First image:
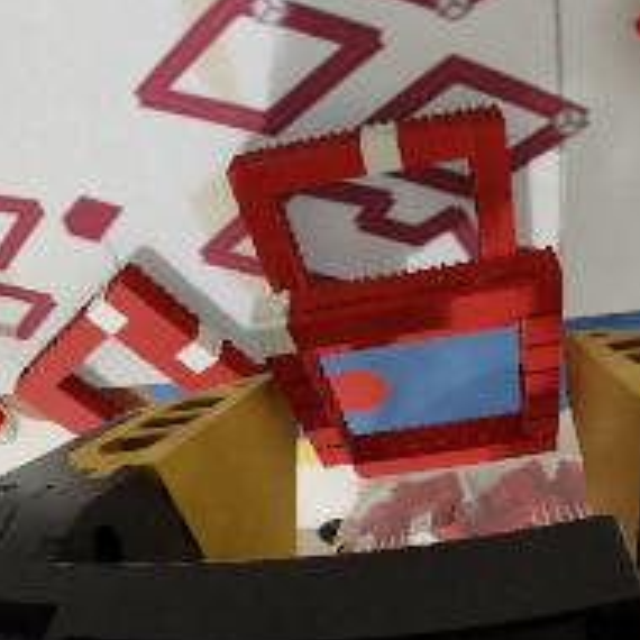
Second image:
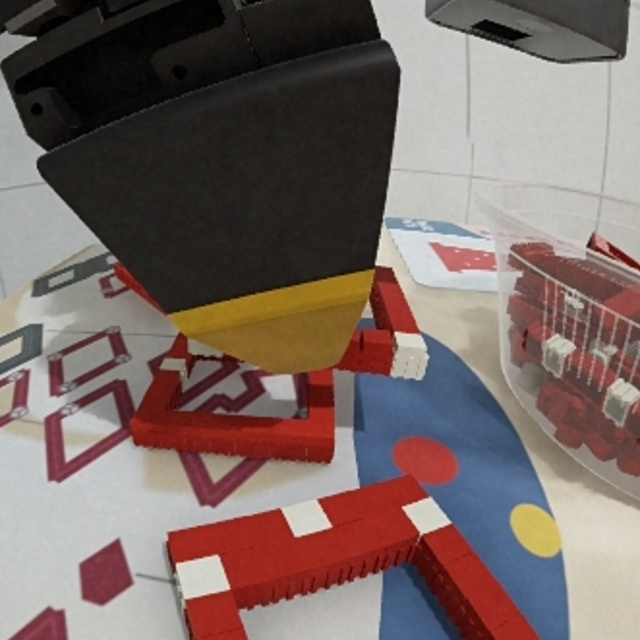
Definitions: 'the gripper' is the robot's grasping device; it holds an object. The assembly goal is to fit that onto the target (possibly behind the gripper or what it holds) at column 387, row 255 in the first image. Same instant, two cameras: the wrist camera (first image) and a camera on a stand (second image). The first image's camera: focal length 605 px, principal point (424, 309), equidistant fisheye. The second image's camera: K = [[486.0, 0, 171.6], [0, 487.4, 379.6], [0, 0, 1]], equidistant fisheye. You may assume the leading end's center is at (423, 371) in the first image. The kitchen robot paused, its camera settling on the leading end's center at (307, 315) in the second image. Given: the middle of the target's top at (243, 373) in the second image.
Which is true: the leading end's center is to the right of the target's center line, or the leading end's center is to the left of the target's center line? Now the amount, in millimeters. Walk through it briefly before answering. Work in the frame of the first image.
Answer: Leading end at (423, 371), target at (387, 255)
Gap along the axis ≈ 18.1 mm
Pushed straight on, it lands at (419, 314)
Its miss has a component of 30.3 px right
Scale that way ≈ 4.46 px/mm
Offset = 30.3 / 4.46 = 6.8 mm
Answer: right, 6.8 mm
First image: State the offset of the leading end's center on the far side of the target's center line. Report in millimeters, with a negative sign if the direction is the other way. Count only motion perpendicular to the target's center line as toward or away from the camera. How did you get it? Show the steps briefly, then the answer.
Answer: The first image: leading end at (423, 371), target at (387, 255)
The second image: leading end at (307, 315), target at (243, 373)
Let g be the gap along the axis, d the offset away from the first image's camera, and s the offset to the right in the first image
s ≈ 6.8 mm
In the first image it looks 24.5 mm out along the axis: 0.59 g + 0.8 d - 0.04 s = 24.5
In the second image it looks 16.1 mm out along the axis: 0.86 g - 0.15 d + 0.49 s = 16.1
Solving: g = 17.9 mm, d = 17.7 mm
Answer: 17.7
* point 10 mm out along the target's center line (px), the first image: (387, 284)
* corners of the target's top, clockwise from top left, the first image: (221, 173), (504, 118), (524, 325), (300, 360)
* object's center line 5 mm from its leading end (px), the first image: (424, 390)
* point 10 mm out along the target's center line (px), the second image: (243, 344)
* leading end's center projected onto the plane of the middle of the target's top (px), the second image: (304, 370)
